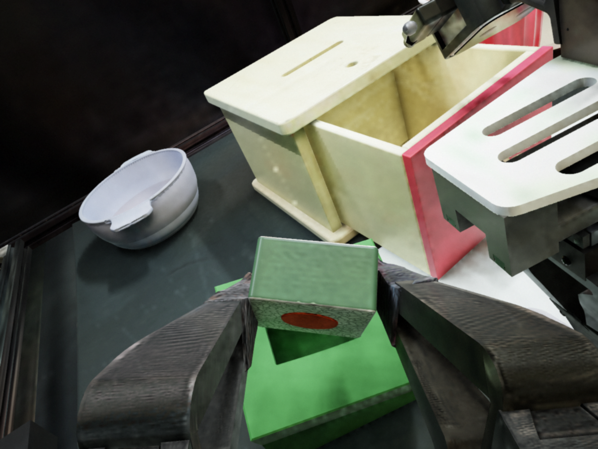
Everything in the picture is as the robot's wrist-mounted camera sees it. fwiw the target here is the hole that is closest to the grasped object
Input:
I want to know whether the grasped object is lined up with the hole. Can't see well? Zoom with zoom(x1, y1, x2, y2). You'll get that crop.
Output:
zoom(220, 220, 400, 400)
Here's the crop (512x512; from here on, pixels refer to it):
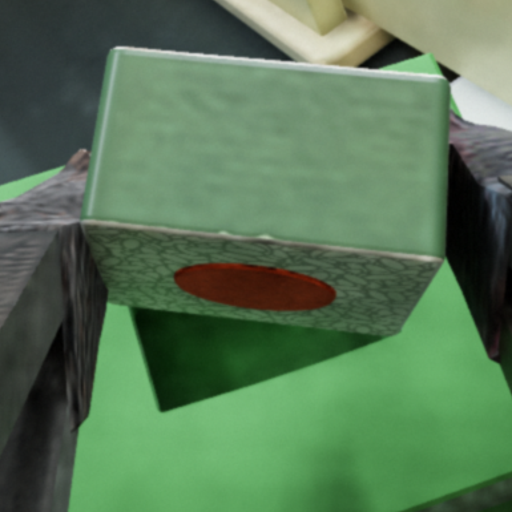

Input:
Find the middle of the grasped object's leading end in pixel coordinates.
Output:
(258, 239)

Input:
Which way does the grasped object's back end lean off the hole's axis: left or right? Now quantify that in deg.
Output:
right, 1.2°

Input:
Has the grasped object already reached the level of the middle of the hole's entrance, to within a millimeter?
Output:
no

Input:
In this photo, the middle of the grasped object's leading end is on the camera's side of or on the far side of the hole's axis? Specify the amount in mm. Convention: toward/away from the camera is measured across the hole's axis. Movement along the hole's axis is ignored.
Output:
camera's side, 0.3 mm

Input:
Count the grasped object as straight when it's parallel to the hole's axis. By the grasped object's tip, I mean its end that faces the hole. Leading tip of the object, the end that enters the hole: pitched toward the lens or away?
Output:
Away

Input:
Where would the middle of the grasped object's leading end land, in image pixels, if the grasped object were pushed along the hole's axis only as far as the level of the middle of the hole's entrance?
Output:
(260, 303)

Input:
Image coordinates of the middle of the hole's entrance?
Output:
(259, 301)

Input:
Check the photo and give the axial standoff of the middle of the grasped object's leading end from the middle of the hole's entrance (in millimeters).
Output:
29.5 mm

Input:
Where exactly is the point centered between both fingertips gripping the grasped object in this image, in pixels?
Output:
(261, 157)

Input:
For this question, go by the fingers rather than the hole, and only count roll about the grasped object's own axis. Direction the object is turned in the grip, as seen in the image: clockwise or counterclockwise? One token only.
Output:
clockwise

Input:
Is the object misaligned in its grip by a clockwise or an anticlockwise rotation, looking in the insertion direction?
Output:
Clockwise

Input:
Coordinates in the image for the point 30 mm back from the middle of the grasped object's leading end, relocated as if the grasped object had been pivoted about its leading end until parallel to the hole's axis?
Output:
(256, 148)

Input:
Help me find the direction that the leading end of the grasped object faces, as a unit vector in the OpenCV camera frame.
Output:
[0.01, 0.43, 0.90]

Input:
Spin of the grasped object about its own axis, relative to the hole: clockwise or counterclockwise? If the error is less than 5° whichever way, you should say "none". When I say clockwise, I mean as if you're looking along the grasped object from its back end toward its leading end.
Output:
clockwise

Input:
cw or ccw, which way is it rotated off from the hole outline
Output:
cw

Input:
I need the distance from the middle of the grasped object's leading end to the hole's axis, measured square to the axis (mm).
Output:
0.3 mm
